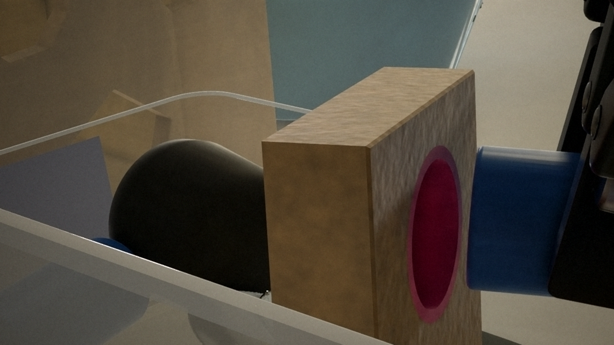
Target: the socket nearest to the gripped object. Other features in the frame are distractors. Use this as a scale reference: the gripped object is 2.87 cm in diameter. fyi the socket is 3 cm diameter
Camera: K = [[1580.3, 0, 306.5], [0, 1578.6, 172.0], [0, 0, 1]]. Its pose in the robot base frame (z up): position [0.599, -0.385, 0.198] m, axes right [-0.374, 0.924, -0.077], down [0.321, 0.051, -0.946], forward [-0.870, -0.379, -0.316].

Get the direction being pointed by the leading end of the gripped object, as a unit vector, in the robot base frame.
[0.22, -0.97, 0.11]
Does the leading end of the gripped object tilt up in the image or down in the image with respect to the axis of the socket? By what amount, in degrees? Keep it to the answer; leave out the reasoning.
up, 1°
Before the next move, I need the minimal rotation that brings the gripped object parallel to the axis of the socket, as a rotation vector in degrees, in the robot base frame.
[6, 0, -12]
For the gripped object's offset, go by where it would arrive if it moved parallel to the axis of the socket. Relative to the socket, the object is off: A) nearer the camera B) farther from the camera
B
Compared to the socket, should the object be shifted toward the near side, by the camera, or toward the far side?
Toward the near side, 4.1 mm.
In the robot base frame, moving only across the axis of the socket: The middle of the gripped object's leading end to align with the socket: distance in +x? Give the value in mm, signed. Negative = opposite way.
5.3
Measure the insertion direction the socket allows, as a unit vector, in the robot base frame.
[0.00, -1.00, 0.00]
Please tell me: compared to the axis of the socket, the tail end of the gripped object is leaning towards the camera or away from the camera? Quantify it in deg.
away, 14°
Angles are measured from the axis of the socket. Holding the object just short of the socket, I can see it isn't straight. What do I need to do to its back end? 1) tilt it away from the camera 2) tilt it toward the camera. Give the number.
2
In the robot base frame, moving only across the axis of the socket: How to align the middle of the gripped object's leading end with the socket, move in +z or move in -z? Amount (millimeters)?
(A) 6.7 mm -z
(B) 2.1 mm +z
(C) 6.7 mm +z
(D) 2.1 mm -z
D
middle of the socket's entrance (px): [436, 234]
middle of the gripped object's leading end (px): [472, 217]
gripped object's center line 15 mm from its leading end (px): [548, 223]
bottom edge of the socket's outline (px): [431, 310]
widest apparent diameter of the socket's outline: 151 px
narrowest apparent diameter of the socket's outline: 45 px
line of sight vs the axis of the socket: 73°
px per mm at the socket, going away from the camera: 1.5
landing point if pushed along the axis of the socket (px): [443, 215]
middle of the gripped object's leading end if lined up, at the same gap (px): [465, 236]
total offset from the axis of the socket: 5.7 mm
